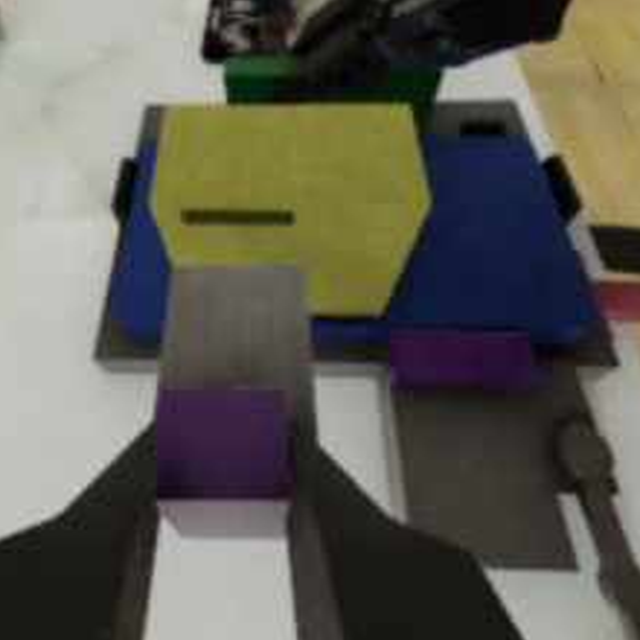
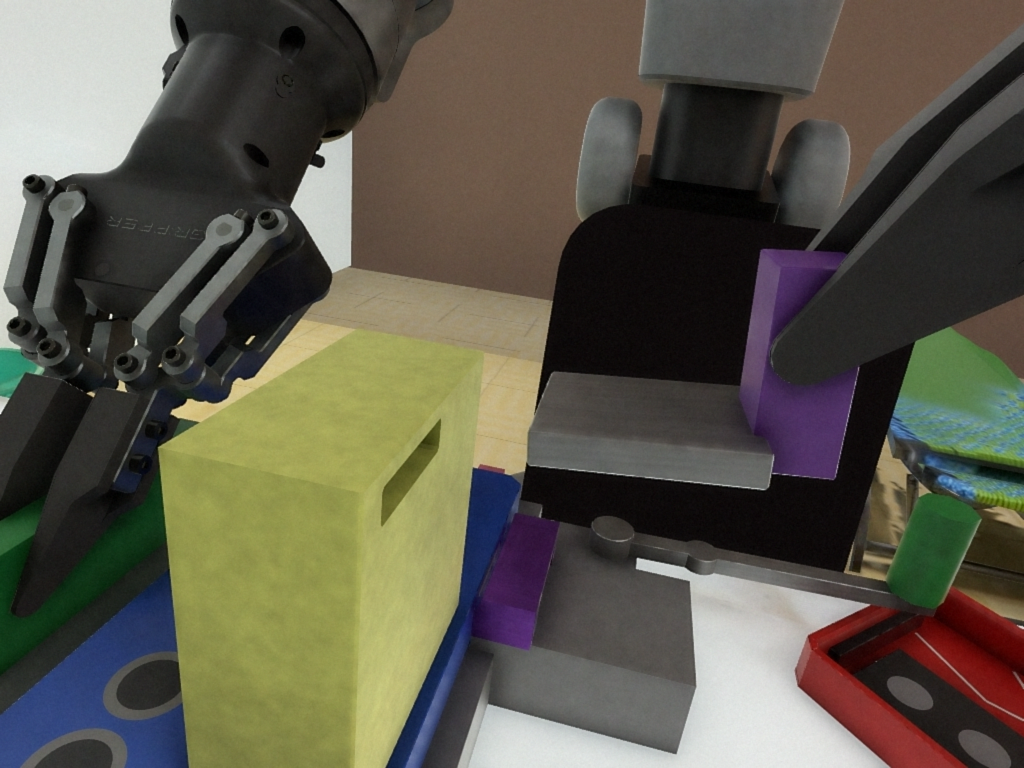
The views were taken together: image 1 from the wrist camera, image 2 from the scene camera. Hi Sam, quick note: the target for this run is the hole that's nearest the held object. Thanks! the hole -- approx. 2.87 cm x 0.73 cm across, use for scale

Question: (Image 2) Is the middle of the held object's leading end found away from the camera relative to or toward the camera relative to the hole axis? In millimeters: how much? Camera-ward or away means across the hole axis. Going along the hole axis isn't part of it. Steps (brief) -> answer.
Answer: Image 2: leading end at (540, 413), hole at (414, 467)
Image 1: leading end at (239, 270), hole at (237, 217)
Let g be the gap along the axis, d the offset away from image 2's camera, and s the offset downward in image 2
s ≈ -13.1 mm
In image 2 it looks 18.0 mm out along the axis: 0.96 g + 0.28 d + 0.02 s = 18.0
In image 1 it looks 0.9 mm across the axis (right is positive): 0.92 d - 0.39 s = 0.9
Solving: g = 20.4 mm, d = -4.6 mm
Final answer: Toward, 4.6 mm
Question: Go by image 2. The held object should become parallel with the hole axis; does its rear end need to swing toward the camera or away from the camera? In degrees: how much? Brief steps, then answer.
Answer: Leading end at (540, 413)
30 mm back along its center line: (729, 430)
If it were straight, that would be at (726, 449)
The difference has a component of 0.9 px toward the camera
At about 1.25 px/mm, that's 0.9 / 1.25 = 0.7 mm
Its rear end leans asin(0.7 / 30) = 1° that way, so its leading end points away from the camera
Final answer: Away, 1 deg
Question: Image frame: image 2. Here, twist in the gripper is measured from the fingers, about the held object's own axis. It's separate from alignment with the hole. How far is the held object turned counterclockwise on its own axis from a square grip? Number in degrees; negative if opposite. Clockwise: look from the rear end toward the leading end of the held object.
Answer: 6
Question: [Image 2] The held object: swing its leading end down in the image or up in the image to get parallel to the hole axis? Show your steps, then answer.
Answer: Leading end at (540, 413)
30 mm back along its center line: (729, 430)
If it were straight, that would be at (726, 449)
The difference has a component of 19.2 px up in the image
At about 6.36 px/mm, that's 19.2 / 6.36 = 3.0 mm
Its rear end leans asin(3.0 / 30) = 6° that way, so its leading end points down in the image
Final answer: Up
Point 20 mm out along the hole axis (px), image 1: (233, 294)
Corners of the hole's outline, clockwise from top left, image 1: (179, 210), (294, 211), (293, 225), (183, 224)
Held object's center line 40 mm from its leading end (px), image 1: (233, 504)
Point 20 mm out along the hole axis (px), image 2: (525, 491)
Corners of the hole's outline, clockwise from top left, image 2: (441, 416), (438, 450), (380, 529), (382, 488)
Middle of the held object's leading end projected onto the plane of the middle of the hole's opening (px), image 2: (423, 390)
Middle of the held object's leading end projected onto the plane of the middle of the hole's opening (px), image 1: (242, 188)
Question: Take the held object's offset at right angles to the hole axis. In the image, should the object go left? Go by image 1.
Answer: Yes
